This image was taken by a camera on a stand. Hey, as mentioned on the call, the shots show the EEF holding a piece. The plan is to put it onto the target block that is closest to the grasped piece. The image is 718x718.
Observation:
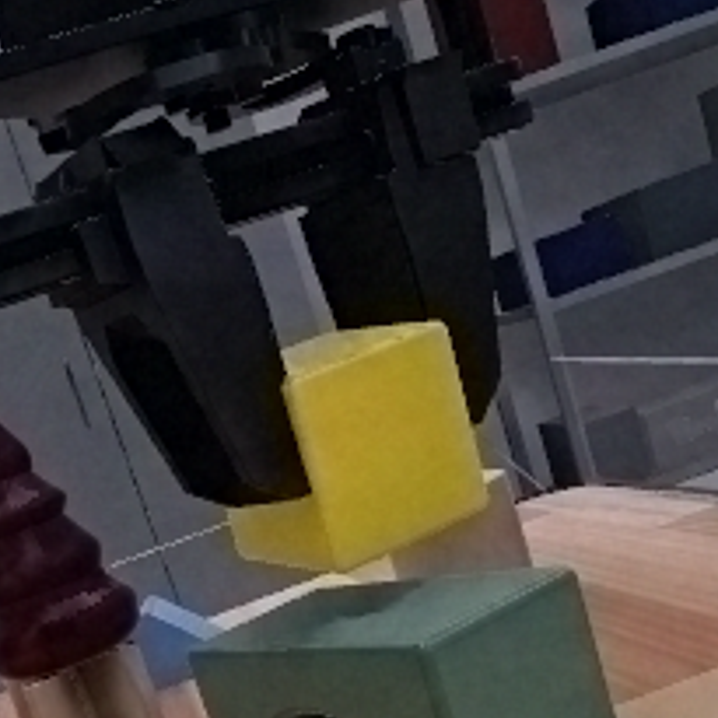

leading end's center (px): (362, 535)
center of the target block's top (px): (359, 609)
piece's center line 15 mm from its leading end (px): (338, 442)
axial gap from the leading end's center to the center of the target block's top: 8.8 mm
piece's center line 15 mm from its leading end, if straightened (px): (332, 442)
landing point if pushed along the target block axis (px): (378, 587)
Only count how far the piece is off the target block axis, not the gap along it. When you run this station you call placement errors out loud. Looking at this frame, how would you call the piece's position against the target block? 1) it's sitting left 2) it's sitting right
2
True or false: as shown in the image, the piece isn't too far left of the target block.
True
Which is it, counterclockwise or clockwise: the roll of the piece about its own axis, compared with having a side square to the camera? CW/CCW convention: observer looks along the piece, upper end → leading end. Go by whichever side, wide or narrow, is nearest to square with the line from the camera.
counterclockwise
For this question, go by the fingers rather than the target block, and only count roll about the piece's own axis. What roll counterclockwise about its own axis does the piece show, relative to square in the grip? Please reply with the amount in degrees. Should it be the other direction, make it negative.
-2
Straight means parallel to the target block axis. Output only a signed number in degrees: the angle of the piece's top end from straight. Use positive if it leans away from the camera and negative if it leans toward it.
-7
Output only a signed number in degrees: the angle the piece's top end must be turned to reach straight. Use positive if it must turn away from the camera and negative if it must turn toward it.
7
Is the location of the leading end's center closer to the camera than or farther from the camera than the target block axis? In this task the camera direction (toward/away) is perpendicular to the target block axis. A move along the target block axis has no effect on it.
farther
